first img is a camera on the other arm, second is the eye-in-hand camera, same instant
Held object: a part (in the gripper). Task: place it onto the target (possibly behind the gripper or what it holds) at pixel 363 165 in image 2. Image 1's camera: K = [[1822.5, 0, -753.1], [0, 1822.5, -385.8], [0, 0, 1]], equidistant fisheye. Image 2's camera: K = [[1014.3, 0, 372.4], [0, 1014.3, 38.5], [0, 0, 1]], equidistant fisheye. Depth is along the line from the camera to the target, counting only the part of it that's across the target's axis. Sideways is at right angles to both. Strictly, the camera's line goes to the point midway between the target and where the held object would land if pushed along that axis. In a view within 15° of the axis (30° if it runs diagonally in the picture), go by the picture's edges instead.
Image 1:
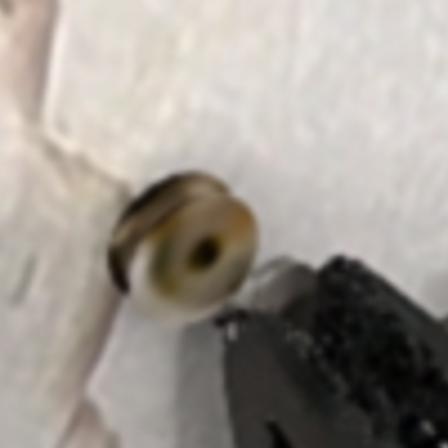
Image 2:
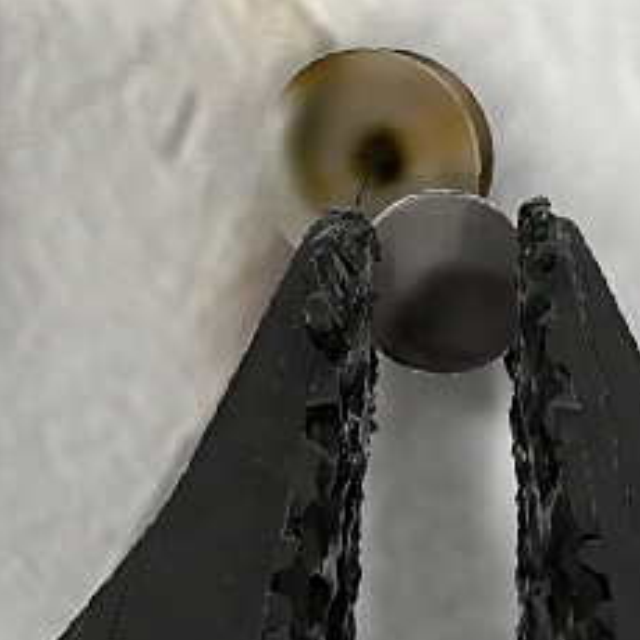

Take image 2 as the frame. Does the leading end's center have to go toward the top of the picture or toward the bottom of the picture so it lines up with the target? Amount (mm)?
13.4 mm up
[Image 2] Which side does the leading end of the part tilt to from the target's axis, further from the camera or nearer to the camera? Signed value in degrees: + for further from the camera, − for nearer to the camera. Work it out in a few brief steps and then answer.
Leading end at (443, 277)
10 mm back along its center line: (443, 300)
If it were straight, that would be at (415, 302)
The difference has a component of 23.9 px nearer to the camera
At about 11.18 px/mm, that's 23.9 / 11.18 = 2.1 mm
Its tail end leans asin(2.1 / 10) = 12° that way, so its leading end points further from the camera
Final answer: 12
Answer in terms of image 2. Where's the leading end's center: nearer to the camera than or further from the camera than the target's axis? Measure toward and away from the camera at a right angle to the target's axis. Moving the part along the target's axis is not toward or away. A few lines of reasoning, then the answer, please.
Image 2: leading end at (443, 277), target at (363, 165)
Image 1: leading end at (267, 304), target at (195, 262)
Let g be the gap along the axis, d the offset away from image 2's camera, and s the offset downward in image 2
s ≈ 13.4 mm
In image 2 it looks -3.6 mm out along the axis: 0.33 g + 0.93 d - 0.19 s = -3.6
In image 1 it looks 13.4 mm out along the axis: 0.69 g + 0.02 d + 0.72 s = 13.4
Solving: g = 5.5 mm, d = -3.1 mm
Final answer: Nearer
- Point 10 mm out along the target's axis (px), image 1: (225, 293)
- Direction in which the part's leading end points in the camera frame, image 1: [-0.24, -0.08, 0.97]
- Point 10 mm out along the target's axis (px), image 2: (329, 177)
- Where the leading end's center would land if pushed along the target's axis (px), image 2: (456, 266)
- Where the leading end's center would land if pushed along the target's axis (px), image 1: (250, 287)
